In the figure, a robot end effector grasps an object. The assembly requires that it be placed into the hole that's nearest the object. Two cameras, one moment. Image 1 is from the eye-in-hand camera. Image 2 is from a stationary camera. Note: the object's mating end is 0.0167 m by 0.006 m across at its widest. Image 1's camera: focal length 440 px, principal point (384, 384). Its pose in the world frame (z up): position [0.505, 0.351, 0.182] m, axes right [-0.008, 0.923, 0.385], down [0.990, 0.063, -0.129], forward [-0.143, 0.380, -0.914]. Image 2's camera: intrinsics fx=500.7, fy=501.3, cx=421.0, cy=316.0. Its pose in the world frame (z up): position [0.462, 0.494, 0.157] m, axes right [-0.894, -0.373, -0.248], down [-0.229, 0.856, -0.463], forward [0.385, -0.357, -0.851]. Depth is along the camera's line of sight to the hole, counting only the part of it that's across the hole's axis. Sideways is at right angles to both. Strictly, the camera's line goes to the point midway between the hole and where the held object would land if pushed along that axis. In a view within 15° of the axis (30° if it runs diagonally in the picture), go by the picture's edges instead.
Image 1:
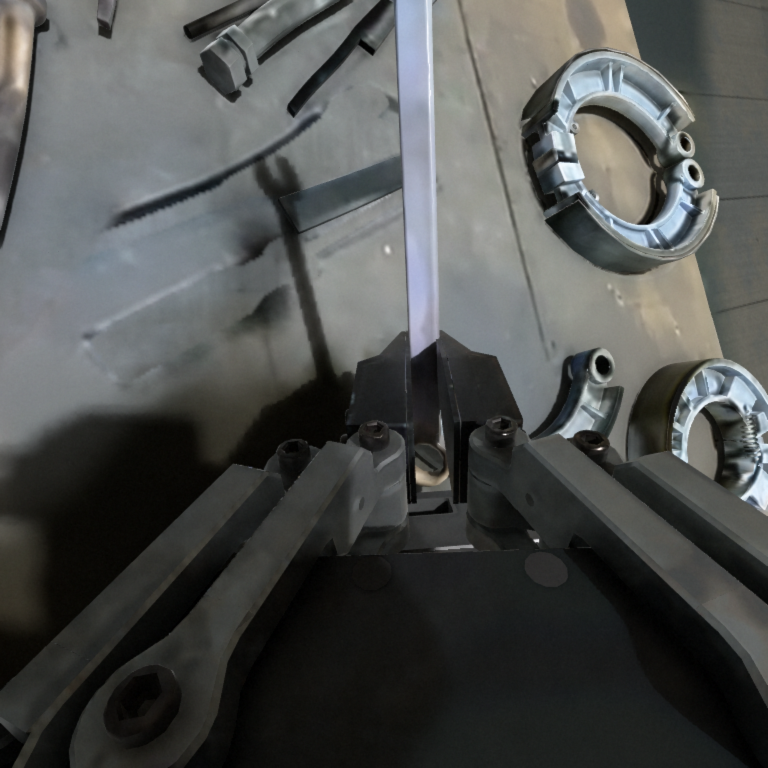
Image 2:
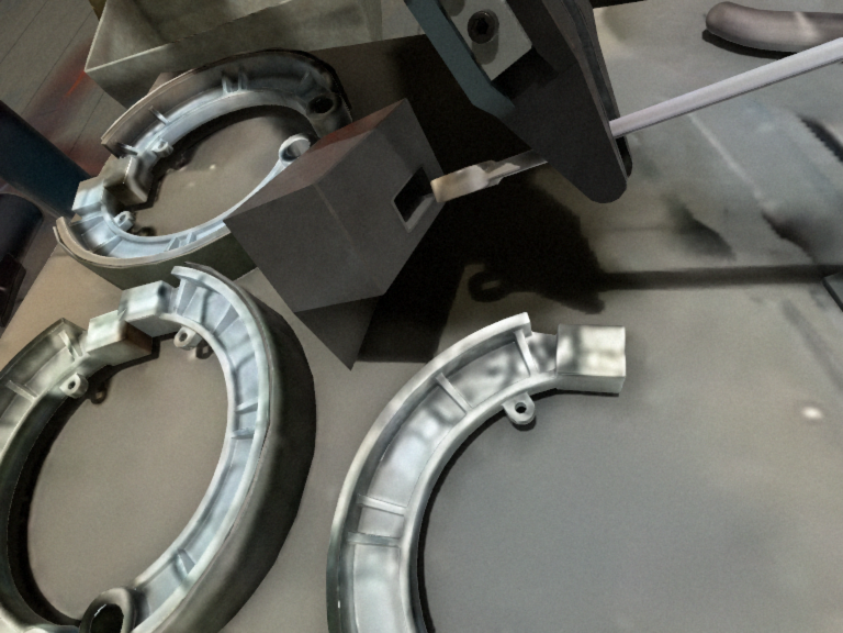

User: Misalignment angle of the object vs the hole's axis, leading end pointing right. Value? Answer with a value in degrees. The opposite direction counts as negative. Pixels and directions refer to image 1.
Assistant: 0

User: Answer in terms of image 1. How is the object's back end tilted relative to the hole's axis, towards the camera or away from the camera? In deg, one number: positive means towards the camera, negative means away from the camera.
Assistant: 1

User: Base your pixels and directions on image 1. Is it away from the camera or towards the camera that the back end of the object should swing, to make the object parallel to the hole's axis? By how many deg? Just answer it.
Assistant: 1° away

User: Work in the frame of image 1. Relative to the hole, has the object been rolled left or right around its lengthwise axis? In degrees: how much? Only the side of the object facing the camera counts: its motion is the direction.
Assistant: 21° left

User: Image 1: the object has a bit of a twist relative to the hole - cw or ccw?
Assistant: cw

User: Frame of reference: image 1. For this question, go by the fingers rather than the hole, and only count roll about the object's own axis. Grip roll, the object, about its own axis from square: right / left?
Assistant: left
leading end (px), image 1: (426, 482)
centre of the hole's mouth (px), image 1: (419, 507)
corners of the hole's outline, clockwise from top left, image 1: (386, 501), (448, 497), (454, 512), (388, 517)
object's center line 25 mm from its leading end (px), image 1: (424, 406)
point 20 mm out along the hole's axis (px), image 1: (417, 448)
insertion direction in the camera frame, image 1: [0.05, 0.96, 0.26]
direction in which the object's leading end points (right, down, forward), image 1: [0.05, 0.96, 0.28]
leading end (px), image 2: (438, 191)
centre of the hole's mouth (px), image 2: (415, 196)
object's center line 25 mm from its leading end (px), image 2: (525, 160)
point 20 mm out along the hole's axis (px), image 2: (479, 176)
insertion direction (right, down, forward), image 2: [-0.81, 0.13, 0.57]
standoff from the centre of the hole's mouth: 8.7 mm
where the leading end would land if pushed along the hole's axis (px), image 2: (411, 200)
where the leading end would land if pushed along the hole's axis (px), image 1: (427, 507)
